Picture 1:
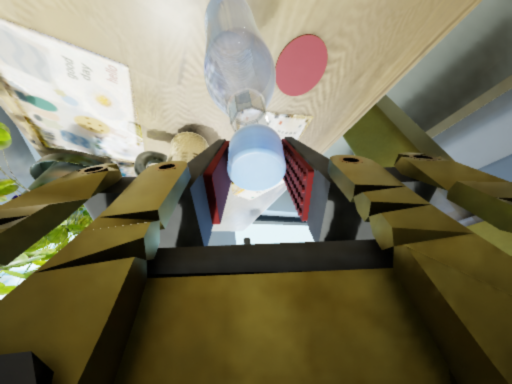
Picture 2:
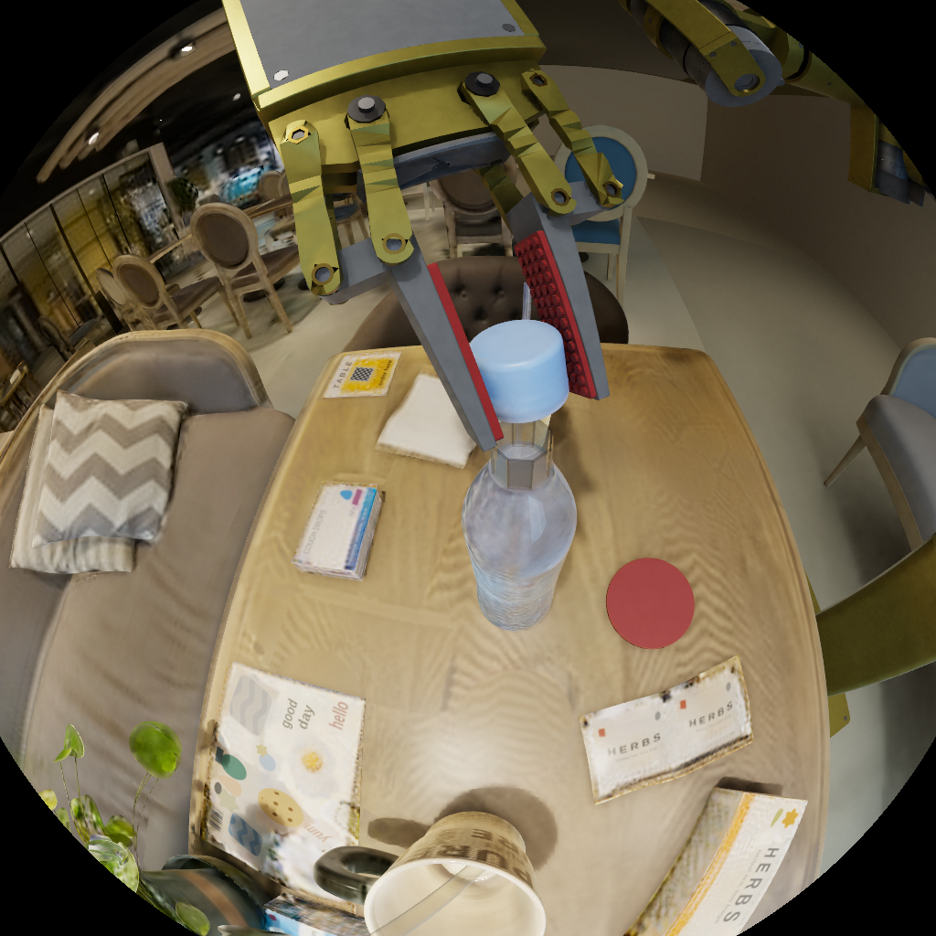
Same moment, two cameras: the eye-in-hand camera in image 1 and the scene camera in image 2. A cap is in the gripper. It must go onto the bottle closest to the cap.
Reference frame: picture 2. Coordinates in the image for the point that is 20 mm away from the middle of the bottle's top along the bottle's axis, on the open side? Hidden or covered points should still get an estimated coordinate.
(522, 400)

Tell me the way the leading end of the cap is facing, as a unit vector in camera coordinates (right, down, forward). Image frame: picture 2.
[0.24, 0.65, 0.72]

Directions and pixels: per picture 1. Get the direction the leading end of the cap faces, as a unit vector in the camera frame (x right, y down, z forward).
[-0.04, -0.77, 0.63]

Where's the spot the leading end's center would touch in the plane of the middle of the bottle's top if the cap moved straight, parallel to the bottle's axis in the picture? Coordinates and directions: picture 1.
(250, 124)

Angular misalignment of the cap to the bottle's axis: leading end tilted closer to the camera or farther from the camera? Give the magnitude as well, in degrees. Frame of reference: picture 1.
farther, 9°

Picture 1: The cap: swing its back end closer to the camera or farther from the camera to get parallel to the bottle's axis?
farther

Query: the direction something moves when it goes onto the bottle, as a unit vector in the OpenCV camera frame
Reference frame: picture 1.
[-0.15, -0.84, 0.52]

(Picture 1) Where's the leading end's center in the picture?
(255, 147)

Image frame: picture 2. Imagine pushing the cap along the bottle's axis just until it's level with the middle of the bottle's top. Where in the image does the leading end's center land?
(523, 437)

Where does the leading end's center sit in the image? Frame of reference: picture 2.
(523, 394)

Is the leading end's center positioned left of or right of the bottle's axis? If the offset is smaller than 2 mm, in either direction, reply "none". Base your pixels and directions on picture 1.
none

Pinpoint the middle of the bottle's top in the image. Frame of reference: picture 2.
(522, 437)

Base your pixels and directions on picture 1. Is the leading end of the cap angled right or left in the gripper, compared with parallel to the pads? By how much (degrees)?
0°

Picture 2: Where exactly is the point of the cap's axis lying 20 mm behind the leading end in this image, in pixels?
(514, 346)

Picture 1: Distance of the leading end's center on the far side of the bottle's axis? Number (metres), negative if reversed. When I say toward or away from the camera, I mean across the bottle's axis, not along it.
+0.0002

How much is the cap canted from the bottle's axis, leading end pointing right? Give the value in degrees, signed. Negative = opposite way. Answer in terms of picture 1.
+5

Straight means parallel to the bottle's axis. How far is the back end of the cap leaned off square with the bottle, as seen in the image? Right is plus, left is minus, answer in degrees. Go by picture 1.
-5°

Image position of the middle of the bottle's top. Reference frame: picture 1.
(250, 124)

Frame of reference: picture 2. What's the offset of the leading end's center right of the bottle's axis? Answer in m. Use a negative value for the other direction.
+0.0004
